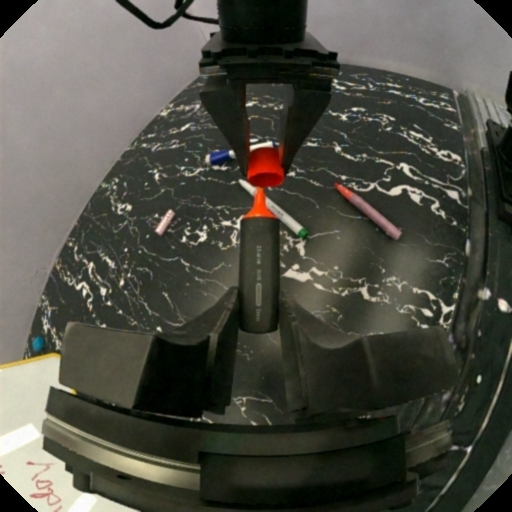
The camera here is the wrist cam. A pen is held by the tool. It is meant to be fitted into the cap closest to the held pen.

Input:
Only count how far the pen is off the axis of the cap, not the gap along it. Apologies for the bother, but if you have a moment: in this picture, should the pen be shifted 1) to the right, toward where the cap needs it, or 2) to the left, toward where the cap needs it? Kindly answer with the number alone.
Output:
1

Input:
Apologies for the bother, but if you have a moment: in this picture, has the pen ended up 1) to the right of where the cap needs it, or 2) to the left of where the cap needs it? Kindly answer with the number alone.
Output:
2

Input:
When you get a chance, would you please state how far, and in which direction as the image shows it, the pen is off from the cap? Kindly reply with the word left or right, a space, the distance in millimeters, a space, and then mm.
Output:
left 4.2 mm

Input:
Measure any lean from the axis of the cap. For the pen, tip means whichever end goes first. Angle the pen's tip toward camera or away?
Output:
away

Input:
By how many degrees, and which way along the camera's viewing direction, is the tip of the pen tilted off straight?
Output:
10° toward the camera

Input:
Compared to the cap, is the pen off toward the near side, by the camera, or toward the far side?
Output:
Toward the far side, 1.8 mm.

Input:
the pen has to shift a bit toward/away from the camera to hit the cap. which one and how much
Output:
toward, 1.8 mm
